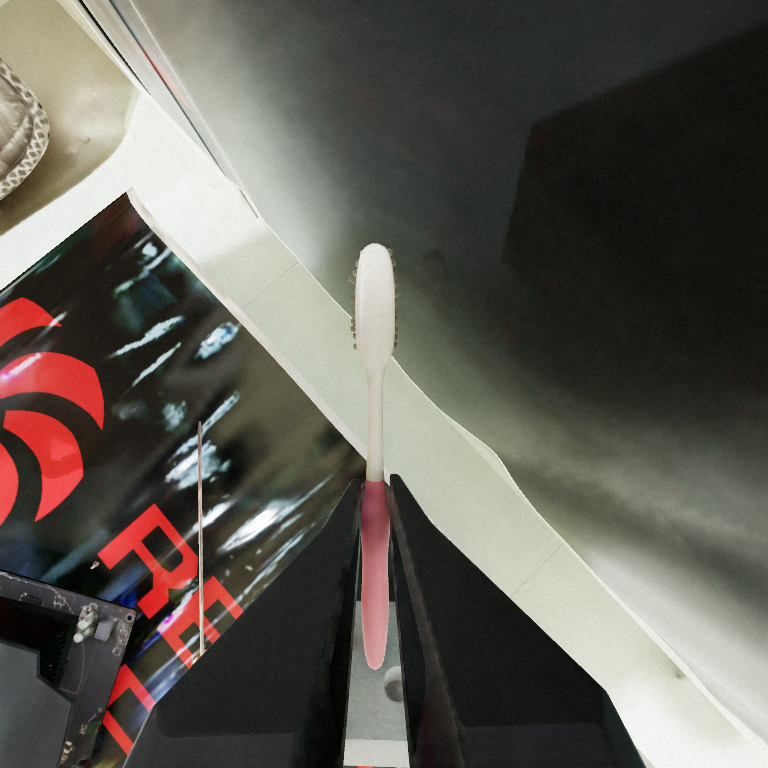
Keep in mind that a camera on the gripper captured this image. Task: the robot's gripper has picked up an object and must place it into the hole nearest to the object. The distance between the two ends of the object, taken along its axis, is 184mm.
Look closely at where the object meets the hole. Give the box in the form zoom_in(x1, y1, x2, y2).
zoom_in(270, 610, 420, 760)
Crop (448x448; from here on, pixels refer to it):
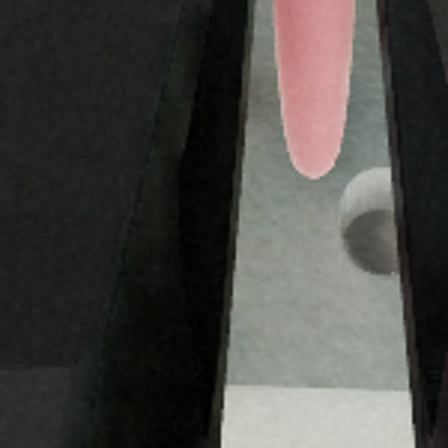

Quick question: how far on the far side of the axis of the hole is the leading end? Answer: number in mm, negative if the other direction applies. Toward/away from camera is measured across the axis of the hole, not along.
2.7

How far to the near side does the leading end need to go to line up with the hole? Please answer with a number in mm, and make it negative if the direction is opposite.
2.7

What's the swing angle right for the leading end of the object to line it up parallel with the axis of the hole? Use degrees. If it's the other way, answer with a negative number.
1

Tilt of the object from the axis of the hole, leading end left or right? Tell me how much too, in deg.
left, 1°

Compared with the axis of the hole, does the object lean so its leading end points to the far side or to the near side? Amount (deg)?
far side, 1°
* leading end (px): [314, 168]
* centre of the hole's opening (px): [383, 219]
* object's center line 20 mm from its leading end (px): [313, 90]
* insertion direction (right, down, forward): [0.00, 0.94, 0.33]
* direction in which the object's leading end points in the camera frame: [-0.01, 0.94, 0.35]
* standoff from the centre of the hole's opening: 7.4 mm
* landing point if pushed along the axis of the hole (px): [314, 196]
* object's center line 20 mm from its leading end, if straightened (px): [312, 87]
